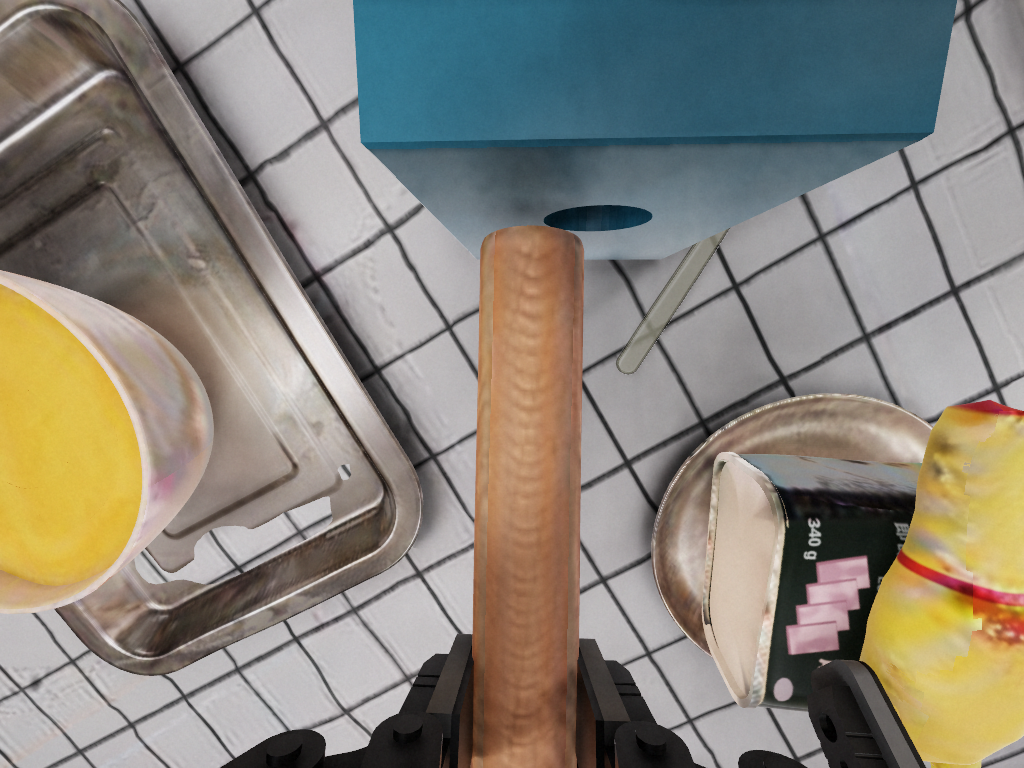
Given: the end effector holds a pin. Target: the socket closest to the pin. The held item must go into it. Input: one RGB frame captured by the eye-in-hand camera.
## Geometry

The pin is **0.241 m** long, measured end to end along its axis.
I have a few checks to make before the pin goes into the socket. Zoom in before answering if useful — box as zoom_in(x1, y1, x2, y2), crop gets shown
zoom_in(380, 200, 850, 670)
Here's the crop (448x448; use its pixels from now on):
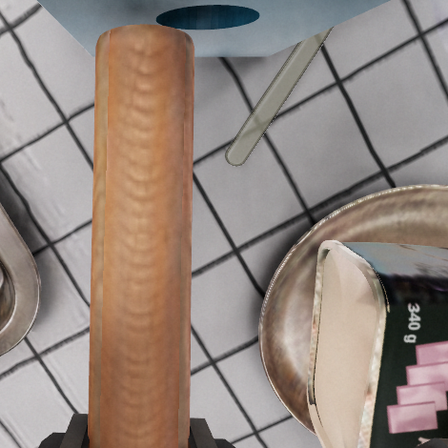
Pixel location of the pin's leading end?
(144, 40)
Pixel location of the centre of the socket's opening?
(206, 19)
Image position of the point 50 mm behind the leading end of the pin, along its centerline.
(140, 231)
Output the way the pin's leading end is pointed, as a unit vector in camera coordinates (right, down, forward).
[0.02, -1.00, -0.01]
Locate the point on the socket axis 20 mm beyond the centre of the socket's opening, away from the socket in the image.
(203, 96)
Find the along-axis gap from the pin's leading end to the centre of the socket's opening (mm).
5.7 mm
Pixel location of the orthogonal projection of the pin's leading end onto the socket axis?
(205, 41)
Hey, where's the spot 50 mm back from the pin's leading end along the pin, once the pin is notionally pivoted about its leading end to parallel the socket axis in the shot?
(141, 224)
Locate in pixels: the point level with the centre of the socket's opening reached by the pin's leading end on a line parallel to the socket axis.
(145, 17)
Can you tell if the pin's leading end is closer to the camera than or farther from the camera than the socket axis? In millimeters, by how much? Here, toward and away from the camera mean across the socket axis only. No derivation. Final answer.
closer, 3.4 mm
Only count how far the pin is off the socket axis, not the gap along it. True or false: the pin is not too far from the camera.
True
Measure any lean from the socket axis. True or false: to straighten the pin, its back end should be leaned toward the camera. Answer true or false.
false
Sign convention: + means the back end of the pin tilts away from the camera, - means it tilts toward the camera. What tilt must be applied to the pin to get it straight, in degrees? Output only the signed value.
+9
